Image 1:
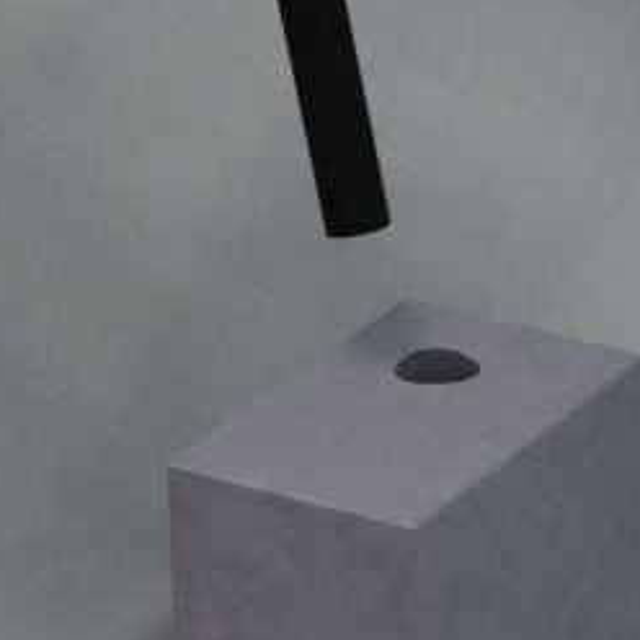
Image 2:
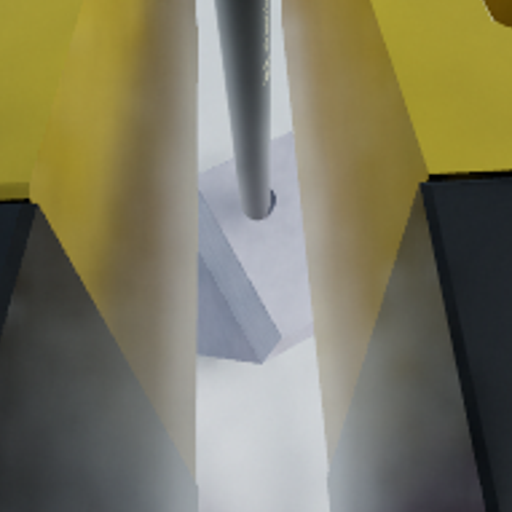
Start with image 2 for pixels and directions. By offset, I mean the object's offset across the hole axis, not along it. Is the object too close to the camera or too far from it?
Too close

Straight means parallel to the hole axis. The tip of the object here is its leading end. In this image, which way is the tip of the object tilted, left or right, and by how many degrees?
Right, 5.7 degrees

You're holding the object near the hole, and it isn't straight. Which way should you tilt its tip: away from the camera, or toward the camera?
toward

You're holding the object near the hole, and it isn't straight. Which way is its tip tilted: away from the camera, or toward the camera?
away
